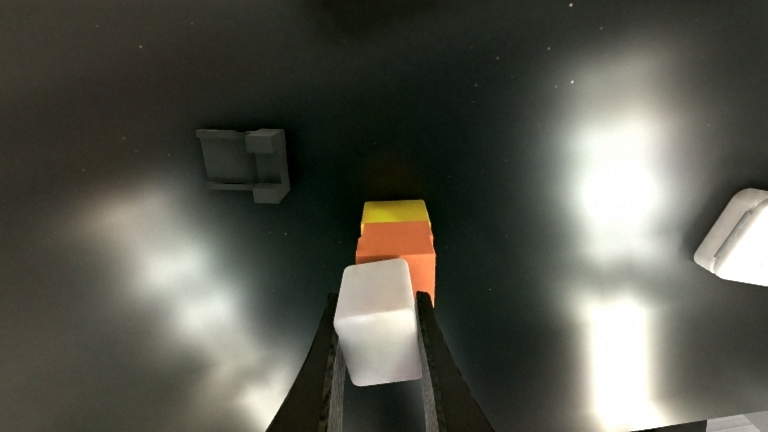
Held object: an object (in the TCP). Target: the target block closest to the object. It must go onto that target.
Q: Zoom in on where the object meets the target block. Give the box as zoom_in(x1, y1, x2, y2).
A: zoom_in(290, 180, 500, 390)
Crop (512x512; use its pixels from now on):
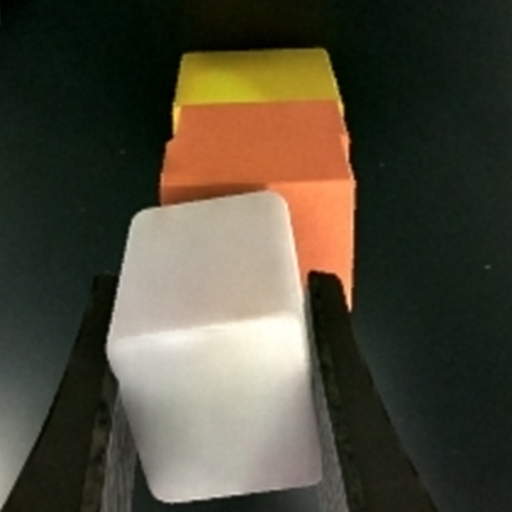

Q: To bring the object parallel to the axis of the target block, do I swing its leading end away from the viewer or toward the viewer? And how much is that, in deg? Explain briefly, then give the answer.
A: If it were straight, the object would be seen about 38° from end-on
It's seen about 38° from end-on
Its rear end leans 38 - 38 = 0°
=> 0°

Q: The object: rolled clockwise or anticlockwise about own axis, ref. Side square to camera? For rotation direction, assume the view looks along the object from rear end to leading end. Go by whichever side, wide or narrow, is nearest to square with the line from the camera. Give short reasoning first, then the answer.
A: Across its leading end, its midline runs from (149, 285) to (297, 263)
Square to the camera, that would run from (147, 274) to (298, 275)
So it's rolled about 11° anticlockwise
=> anticlockwise

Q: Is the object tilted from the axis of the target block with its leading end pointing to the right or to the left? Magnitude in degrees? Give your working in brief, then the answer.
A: Leading end at (222, 274)
30 mm back along its center line: (221, 411)
If it were straight, that would be at (219, 411)
The difference has a component of 2.2 px to the right
At about 7.22 px/mm, that's 2.2 / 7.22 = 0.3 mm
Its rear end leans asin(0.3 / 30) = 1° that way, so its leading end points to the left
=> left, 1°

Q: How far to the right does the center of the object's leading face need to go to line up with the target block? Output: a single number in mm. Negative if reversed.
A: 6.4

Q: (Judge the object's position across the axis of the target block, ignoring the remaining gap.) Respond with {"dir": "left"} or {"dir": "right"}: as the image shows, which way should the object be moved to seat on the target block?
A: {"dir": "right"}

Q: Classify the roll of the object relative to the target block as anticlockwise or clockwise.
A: anticlockwise

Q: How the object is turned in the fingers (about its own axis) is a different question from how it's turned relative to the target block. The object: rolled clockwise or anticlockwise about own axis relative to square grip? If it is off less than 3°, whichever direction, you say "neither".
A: anticlockwise

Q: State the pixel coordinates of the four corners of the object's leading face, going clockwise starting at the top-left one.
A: (127, 208), (283, 184), (310, 335), (168, 355)

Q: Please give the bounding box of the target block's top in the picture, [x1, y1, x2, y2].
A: [157, 178, 356, 346]

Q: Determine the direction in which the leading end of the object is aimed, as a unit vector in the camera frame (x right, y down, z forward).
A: [0.00, -0.41, 0.91]

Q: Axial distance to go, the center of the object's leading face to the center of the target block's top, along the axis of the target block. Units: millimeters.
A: 2.4 mm

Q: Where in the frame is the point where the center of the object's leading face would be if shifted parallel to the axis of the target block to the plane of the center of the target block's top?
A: (223, 266)
